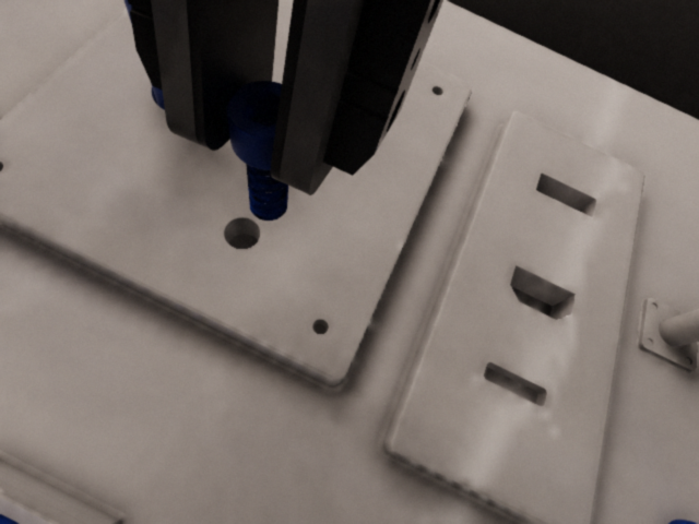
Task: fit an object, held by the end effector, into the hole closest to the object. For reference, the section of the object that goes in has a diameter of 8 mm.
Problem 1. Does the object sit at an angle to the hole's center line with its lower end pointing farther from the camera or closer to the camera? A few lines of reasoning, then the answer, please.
If it were straight, the object would be seen about 30° from end-on
It's seen about 33° from end-on
Its back end leans 33 - 30 = 3° farther from the camera, so its lower end points closer to the camera
Answer: Closer
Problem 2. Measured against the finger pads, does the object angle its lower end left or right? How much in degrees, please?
1 deg left
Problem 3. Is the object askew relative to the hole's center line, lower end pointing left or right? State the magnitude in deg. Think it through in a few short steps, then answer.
Lower end at (268, 205)
20 mm back along its center line: (268, 143)
If it were straight, that would be at (268, 147)
The difference has a component of 0.3 px left
At about 5.8 px/mm, that's 0.3 / 5.8 = 0.1 mm
Its back end leans asin(0.1 / 20) = 0° that way
Answer: 0 deg
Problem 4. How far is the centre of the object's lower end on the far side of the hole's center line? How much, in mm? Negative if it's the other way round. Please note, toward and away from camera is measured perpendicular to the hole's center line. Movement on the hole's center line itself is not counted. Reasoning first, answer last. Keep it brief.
Lower end at (268, 205), hole at (242, 233)
Gap along the axis ≈ 20.0 mm
Pushed straight in, it lands at (268, 244)
Its miss has a component of 13.1 px closer to the camera
Scale that way ≈ 3.48 px/mm
Offset = 13.1 / 3.48 = 3.8 mm
Answer: -3.8
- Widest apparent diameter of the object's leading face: 38 px
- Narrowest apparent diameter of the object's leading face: 31 px
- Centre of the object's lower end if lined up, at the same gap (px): (237, 191)
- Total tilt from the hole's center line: 3 deg
